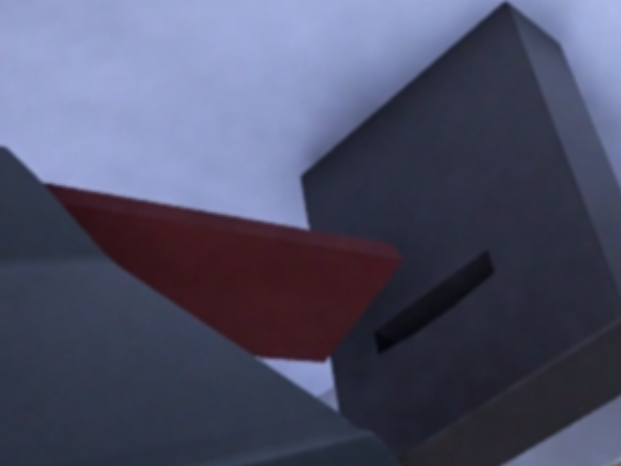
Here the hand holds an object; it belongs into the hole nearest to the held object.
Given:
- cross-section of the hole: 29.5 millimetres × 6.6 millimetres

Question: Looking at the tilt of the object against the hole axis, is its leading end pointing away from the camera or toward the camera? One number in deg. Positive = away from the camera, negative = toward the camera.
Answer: +4.5
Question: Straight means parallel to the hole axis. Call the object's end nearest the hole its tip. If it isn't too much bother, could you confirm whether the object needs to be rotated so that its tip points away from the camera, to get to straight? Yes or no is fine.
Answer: No
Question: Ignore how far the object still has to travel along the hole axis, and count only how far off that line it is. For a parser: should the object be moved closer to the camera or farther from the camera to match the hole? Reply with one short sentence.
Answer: It should be moved closer to the camera.
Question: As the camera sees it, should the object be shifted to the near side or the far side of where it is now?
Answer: the near side
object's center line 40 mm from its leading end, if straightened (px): (185, 219)
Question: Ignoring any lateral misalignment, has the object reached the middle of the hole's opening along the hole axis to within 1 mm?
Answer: no
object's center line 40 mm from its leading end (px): (172, 283)
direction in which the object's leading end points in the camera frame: [0.77, 0.12, 0.62]
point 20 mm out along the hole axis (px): (356, 265)
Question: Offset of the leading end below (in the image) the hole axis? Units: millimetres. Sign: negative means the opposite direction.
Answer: +6.2
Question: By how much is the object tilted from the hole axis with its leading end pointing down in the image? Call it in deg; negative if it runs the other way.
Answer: -14.7
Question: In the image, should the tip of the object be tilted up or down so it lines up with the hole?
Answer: down
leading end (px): (358, 305)
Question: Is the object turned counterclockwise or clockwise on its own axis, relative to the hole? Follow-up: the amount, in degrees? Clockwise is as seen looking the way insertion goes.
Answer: counterclockwise, 10.0°
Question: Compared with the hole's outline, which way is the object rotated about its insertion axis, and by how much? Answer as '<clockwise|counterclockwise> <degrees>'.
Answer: counterclockwise 10.0
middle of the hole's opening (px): (432, 305)
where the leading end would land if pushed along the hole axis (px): (406, 329)
